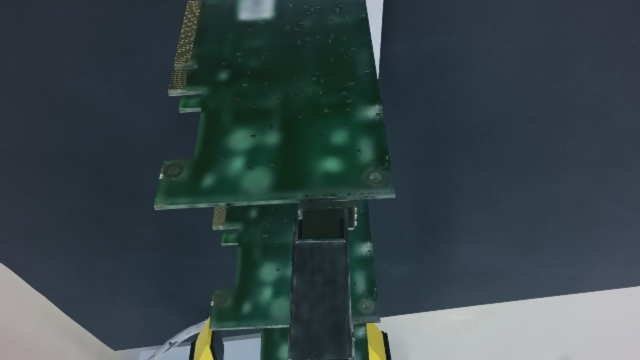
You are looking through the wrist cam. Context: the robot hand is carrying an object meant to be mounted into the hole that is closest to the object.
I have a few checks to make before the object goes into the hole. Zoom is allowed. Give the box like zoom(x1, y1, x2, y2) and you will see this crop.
zoom(170, 80, 450, 360)
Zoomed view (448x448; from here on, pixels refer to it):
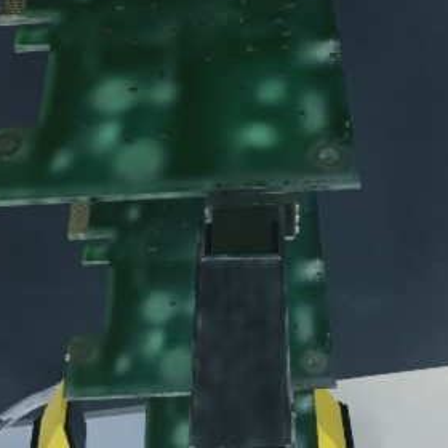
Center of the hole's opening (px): (252, 222)
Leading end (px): (242, 218)
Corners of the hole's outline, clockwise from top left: (208, 206), (295, 202), (294, 236), (212, 240)
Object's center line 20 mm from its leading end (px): (241, 328)
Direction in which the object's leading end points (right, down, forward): [0.00, -0.76, 0.65]
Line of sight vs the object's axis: 53.4 deg
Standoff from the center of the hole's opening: 2.4 mm
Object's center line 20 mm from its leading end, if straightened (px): (246, 329)
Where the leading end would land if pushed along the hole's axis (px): (241, 206)

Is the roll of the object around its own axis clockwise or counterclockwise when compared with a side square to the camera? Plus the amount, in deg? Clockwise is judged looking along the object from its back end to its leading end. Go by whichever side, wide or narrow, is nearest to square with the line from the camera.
Counterclockwise, 2.7 deg

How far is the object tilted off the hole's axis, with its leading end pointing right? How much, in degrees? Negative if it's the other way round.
+2.0

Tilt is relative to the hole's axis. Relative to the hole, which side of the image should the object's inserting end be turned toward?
Left

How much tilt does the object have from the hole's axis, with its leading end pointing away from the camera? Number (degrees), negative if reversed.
+0.8

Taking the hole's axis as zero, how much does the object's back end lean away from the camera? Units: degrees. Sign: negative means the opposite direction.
-0.8

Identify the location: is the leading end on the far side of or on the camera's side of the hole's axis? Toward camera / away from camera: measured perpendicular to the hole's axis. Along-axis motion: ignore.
Camera's side

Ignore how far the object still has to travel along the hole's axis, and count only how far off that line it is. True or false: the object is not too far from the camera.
True
